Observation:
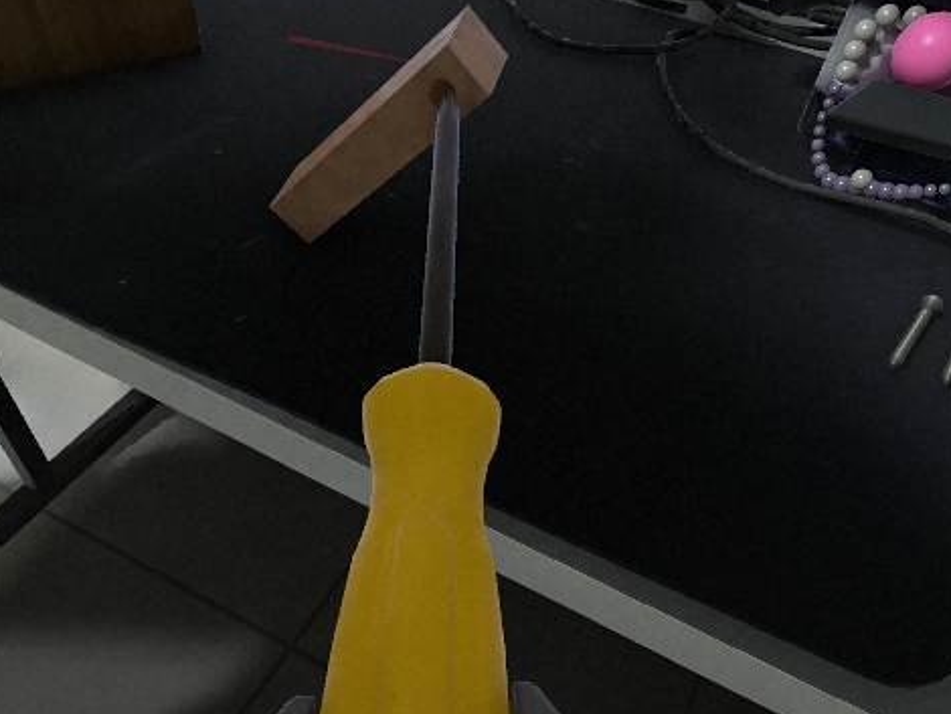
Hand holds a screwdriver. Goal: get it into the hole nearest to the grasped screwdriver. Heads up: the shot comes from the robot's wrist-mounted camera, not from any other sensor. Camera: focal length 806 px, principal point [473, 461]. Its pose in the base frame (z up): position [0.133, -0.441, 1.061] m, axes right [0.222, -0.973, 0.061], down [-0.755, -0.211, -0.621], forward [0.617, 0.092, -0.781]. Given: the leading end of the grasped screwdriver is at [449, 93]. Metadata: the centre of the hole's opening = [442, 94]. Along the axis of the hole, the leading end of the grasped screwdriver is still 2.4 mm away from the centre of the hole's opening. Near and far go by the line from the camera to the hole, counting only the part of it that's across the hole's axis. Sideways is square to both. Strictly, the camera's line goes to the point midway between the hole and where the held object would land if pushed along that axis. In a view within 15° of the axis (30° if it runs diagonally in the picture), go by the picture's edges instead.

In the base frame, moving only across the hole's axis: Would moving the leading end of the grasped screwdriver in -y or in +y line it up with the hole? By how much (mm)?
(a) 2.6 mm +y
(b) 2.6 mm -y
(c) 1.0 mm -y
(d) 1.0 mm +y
a
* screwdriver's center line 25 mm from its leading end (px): [446, 144]
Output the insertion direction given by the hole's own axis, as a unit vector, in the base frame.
[1.00, 0.00, 0.00]
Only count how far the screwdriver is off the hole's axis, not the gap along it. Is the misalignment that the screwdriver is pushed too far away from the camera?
No
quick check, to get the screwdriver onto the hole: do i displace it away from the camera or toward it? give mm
away from the camera, 2.8 mm
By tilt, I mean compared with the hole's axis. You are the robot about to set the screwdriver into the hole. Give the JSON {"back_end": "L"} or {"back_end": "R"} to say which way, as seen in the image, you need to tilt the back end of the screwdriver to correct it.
{"back_end": "L"}
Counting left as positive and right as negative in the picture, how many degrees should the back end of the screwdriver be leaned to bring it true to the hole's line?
11°
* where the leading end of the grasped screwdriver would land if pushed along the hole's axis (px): [451, 88]
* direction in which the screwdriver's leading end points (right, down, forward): [0.01, -0.79, 0.61]
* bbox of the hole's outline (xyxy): [427, 78, 457, 109]
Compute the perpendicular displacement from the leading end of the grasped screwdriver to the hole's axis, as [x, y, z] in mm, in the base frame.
[0.0, 2.6, -1.9]
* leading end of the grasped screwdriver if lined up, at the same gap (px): [439, 98]
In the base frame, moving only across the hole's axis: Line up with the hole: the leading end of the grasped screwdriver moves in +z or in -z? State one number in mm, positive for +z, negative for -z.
-1.9
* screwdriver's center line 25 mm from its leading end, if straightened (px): [425, 140]
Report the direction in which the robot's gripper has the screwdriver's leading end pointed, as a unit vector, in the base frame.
[0.98, 0.21, 0.01]
